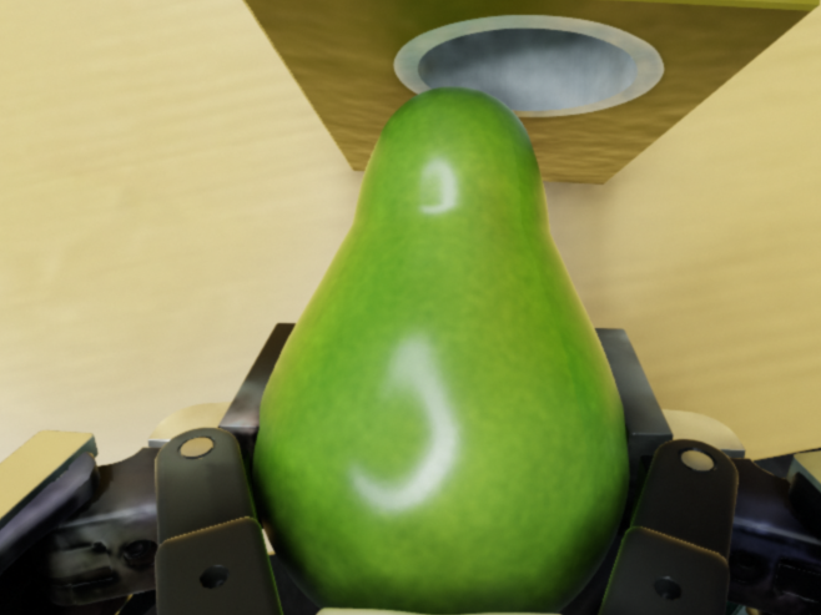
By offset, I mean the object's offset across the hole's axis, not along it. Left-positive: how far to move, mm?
-12.6 mm
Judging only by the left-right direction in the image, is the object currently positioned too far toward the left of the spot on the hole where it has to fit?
Yes
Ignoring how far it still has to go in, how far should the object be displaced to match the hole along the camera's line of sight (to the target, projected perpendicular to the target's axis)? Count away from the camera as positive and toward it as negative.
-9.7 mm
